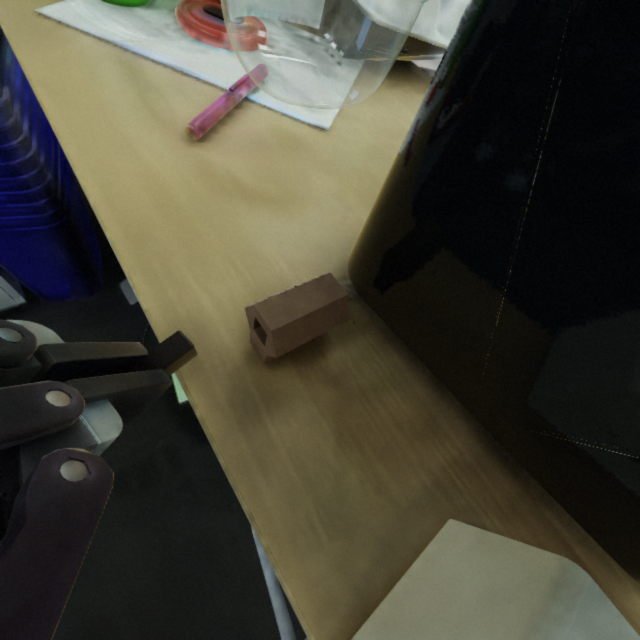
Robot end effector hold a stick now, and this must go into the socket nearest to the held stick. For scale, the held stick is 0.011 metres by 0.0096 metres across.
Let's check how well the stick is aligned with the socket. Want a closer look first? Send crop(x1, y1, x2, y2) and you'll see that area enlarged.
crop(100, 210, 310, 420)
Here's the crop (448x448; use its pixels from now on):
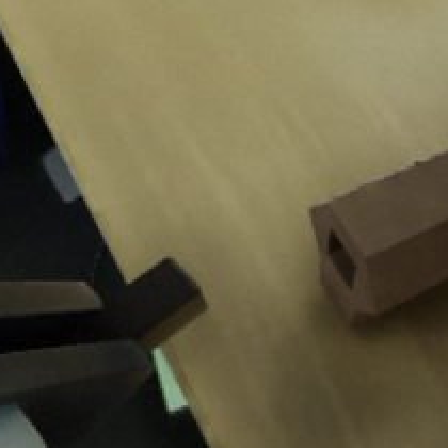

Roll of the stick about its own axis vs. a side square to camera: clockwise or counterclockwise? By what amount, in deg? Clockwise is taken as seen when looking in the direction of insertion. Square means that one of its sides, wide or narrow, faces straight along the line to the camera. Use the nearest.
22° counterclockwise

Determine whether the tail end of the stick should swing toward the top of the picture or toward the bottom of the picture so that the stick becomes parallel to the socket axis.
up

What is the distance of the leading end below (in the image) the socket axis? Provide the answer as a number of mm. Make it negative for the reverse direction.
-9

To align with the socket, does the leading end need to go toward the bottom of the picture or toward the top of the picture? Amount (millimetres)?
9 mm down

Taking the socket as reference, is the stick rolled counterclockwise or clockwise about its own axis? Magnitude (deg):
3° clockwise

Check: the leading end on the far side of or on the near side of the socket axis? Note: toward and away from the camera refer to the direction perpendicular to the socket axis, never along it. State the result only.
near side

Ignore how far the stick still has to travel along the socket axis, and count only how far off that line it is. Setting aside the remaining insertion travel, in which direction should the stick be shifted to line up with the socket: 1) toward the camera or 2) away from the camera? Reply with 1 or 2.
2
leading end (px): [191, 281]
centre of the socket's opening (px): [341, 260]
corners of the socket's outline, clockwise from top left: [330, 226], [356, 266], [351, 291], [327, 254]
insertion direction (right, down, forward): [0.79, -0.40, 0.47]
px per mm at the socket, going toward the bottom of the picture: 4.6
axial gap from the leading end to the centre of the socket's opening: 30 mm
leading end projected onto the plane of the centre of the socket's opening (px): [329, 221]
